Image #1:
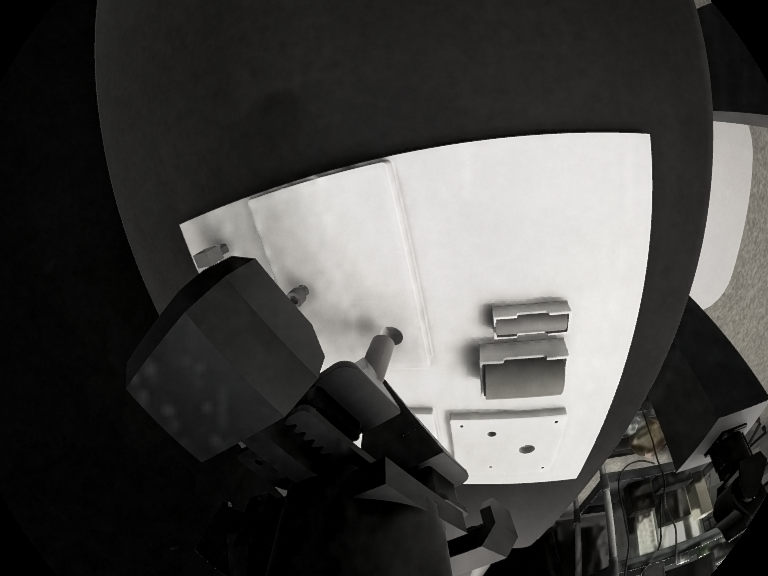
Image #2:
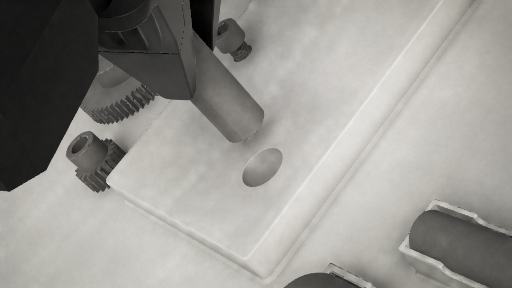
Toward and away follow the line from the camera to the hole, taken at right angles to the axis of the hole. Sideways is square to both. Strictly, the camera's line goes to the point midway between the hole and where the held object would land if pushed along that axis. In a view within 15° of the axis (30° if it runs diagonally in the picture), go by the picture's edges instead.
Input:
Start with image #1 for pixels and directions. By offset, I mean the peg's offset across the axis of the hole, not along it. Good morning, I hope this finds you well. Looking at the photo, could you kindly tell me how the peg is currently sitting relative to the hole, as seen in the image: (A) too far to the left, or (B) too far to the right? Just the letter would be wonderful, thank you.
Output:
A

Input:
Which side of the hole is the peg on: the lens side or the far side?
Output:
the lens side

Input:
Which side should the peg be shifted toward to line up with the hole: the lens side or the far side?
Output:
the far side

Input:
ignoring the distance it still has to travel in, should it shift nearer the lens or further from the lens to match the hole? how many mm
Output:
further from the lens, 5 mm
